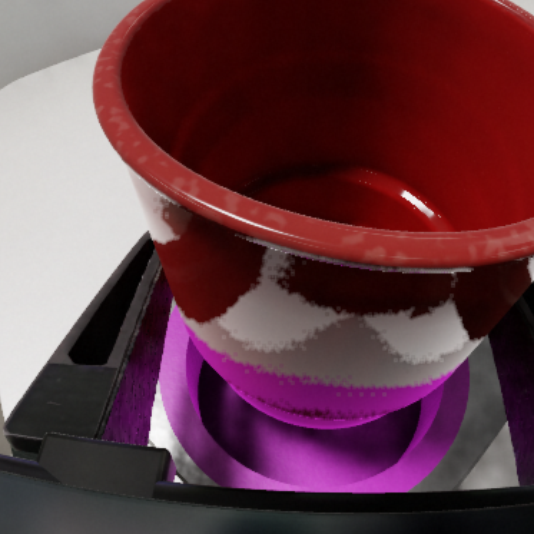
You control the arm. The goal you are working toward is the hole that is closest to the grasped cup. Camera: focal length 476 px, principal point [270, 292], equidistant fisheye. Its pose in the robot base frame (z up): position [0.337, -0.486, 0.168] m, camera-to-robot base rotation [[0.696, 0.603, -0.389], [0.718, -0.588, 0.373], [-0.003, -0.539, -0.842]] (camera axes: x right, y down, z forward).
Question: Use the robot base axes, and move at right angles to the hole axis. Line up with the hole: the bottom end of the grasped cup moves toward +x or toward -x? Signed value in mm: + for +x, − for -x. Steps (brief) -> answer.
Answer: Move to the right ≈ 0.6 mm, along [0.84, 0.55, 0.00]
Move further from the camera ≈ -10.5 mm, along [-0.55, 0.84, 0.00]
x: 0.6 × 0.84 + -10.5 × -0.55 = 6.3 mm
So: +6.3

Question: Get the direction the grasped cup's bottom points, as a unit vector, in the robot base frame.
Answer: [-0.03, 0.03, -1.00]

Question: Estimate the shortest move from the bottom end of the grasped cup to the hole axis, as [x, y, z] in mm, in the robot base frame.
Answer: [6.2, -8.4, 0.0]

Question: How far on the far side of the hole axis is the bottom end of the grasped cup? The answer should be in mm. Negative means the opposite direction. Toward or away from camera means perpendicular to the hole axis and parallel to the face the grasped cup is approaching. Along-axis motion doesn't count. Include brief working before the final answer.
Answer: Bottom at [323, 315], hole at [317, 355]
Gap along the axis ≈ 5.7 mm
Pushed straight in, it lands at [321, 324]
Its miss has a component of 31.3 px further from the camera
Scale that way ≈ 2.99 px/mm
Offset = 31.3 / 2.99 = 10.5 mm
So: +10.5

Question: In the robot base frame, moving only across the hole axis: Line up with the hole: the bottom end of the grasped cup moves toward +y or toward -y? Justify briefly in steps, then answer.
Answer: Move to the right ≈ 0.6 mm, along [0.84, 0.55, 0.00]
Move further from the camera ≈ -10.5 mm, along [-0.55, 0.84, 0.00]
y: 0.6 × 0.55 + -10.5 × 0.84 = -8.5 mm
So: -y

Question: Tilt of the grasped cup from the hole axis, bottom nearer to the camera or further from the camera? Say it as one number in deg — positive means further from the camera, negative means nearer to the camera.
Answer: +2

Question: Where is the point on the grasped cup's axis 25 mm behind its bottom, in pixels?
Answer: [332, 267]

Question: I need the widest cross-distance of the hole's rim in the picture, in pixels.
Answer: 260

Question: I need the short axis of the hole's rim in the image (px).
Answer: 235

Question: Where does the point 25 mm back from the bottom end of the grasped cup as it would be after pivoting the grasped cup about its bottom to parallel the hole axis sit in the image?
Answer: [332, 264]

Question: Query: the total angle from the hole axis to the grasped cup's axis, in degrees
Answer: 2
